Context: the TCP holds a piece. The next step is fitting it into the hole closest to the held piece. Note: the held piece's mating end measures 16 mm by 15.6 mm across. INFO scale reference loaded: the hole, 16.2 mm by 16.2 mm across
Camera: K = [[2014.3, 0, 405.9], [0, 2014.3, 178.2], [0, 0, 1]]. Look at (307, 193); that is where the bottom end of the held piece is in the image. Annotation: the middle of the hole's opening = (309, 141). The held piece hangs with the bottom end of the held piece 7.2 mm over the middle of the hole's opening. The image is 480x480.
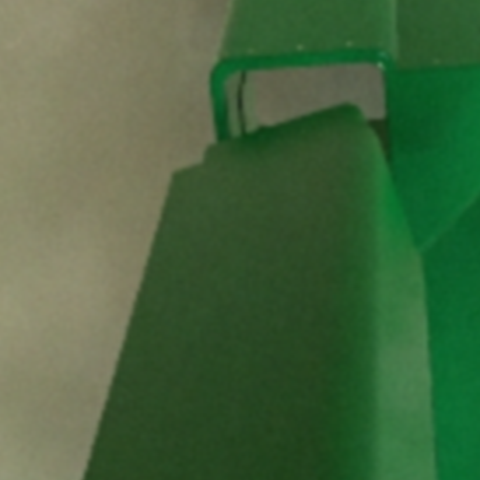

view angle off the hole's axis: 22 degrees
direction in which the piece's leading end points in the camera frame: [-0.01, -0.33, 0.95]
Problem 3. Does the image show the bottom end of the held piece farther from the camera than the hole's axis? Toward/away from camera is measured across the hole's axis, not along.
yes
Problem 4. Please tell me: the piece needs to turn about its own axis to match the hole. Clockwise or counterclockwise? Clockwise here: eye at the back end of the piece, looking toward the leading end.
clockwise
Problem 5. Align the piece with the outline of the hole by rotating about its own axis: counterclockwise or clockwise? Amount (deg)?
clockwise, 14 degrees
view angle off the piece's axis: 20 degrees
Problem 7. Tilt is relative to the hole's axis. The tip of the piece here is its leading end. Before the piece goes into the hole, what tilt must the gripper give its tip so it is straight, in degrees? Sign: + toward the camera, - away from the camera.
+4°
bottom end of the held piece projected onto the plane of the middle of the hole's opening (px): (310, 165)
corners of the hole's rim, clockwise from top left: (221, 72), (382, 61), (394, 209), (238, 219)
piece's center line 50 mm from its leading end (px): (286, 413)
